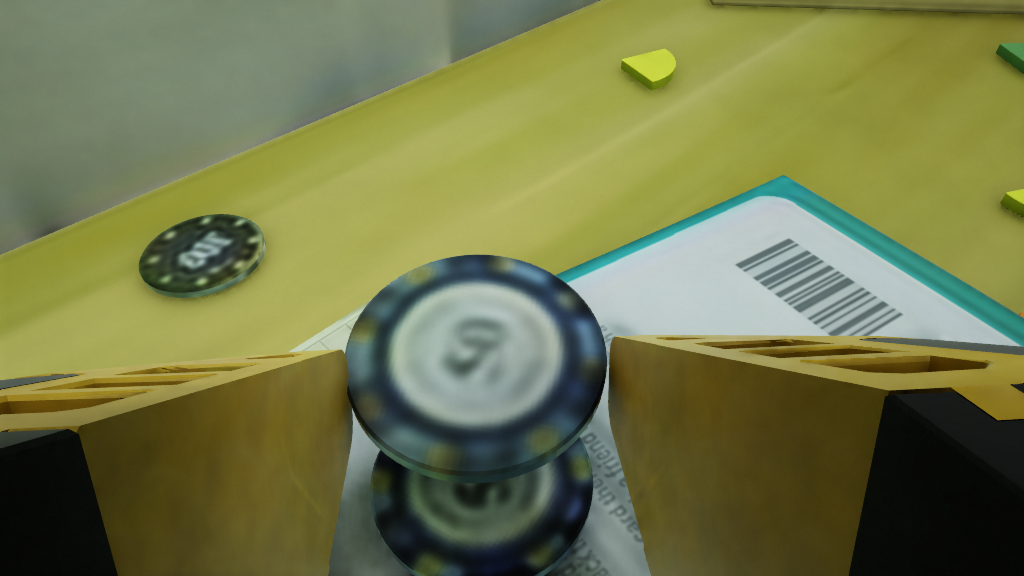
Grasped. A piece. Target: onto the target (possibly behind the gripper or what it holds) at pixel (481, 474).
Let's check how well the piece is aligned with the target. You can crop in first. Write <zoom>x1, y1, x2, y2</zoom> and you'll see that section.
<zoom>230, 86, 720, 576</zoom>
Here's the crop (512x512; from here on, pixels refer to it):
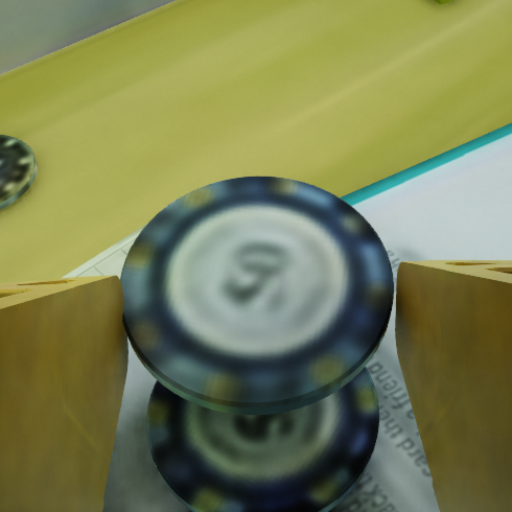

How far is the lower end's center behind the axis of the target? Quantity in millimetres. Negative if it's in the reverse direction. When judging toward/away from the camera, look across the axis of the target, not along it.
4.1

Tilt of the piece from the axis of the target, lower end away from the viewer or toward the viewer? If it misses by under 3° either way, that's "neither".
Away
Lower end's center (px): (257, 287)
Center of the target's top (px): (263, 405)
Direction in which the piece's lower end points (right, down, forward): [-0.01, 0.63, 0.78]
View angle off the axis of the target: 30°
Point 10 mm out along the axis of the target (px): (260, 373)
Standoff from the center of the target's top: 26.5 mm
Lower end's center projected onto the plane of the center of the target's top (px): (264, 384)
